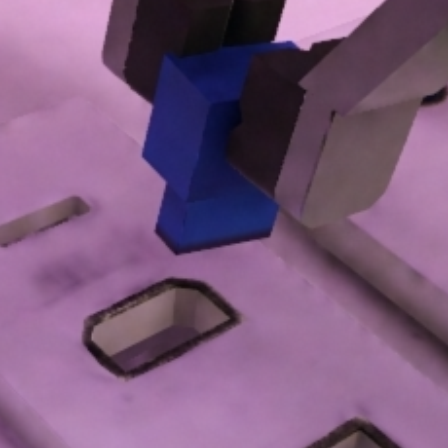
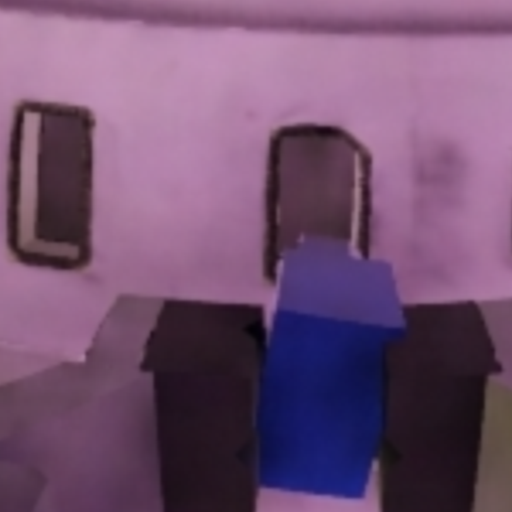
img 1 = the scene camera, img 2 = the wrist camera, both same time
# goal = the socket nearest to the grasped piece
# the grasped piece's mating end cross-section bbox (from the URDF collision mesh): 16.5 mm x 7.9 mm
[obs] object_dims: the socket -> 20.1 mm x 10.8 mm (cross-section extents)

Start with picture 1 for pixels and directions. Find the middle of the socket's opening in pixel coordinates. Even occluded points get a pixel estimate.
(158,323)
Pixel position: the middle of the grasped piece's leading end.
(209,230)
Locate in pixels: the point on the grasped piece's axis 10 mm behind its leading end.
(225,172)
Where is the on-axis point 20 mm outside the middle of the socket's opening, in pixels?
(166,216)
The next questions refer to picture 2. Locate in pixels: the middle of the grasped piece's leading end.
(321,296)
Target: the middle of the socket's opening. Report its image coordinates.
(318,209)
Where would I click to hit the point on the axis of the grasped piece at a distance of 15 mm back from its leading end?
(320,355)
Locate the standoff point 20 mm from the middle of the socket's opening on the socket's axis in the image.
(322,242)
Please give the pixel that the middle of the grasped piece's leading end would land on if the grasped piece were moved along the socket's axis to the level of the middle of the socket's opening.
(318,269)
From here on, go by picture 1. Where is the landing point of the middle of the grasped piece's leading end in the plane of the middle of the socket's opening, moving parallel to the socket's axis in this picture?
(202,298)
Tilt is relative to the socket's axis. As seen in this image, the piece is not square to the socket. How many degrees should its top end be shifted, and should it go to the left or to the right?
8 degrees, to the left
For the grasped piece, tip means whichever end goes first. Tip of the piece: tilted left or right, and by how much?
Left by 8°
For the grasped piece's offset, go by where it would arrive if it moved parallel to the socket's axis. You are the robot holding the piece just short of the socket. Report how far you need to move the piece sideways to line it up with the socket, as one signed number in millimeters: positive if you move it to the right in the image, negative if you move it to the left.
-6.1 mm
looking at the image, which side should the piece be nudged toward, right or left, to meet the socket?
left
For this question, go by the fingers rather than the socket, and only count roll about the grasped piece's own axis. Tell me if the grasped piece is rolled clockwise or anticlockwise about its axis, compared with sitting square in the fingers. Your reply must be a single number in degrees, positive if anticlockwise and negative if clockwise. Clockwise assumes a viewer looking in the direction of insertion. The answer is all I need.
-9
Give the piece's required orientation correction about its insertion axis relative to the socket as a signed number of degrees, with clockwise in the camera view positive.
-7°
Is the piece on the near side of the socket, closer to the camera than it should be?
No
